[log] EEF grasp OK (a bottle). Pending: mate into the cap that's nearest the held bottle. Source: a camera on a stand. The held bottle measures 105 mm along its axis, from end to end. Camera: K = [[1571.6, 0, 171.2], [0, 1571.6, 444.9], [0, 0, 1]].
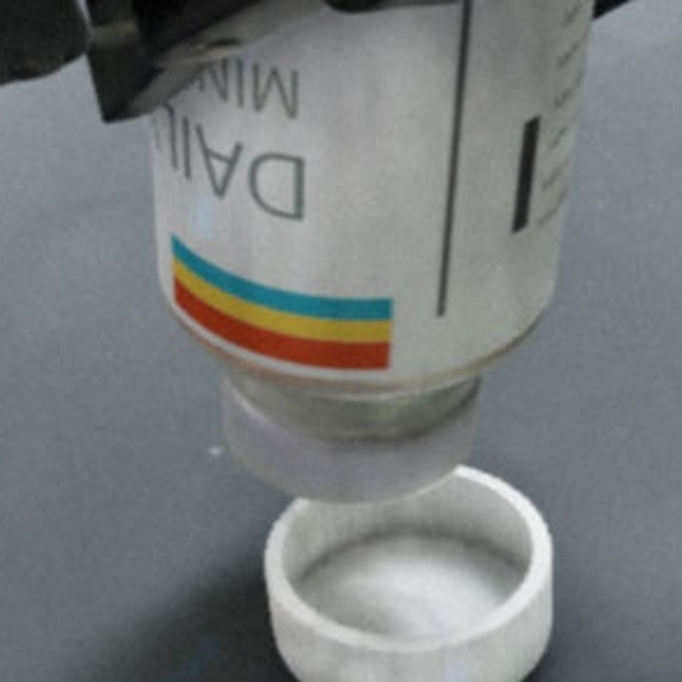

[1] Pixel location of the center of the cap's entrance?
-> (405, 547)
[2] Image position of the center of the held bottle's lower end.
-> (348, 419)
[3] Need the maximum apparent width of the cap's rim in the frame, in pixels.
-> 251
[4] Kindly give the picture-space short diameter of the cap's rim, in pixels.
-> 165
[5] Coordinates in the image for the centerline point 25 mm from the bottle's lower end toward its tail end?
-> (354, 271)
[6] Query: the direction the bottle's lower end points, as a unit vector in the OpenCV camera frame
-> [0.04, 0.75, 0.65]
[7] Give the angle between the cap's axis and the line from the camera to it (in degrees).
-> 48.4
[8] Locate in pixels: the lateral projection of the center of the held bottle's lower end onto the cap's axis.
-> (399, 458)
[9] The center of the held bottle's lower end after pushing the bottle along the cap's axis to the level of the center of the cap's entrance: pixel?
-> (356, 506)
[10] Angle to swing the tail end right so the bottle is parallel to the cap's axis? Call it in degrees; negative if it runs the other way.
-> -6.0
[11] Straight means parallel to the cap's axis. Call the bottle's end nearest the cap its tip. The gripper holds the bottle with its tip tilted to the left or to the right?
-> The tip is tilted to the left.
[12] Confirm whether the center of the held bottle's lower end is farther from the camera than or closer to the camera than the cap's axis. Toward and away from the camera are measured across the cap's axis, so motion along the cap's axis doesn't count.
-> Farther
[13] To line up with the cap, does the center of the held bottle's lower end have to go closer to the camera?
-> Yes
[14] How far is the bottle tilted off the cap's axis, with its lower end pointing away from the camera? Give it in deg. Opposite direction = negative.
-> 3.4
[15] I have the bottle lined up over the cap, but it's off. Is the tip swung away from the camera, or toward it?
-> Away from the camera.
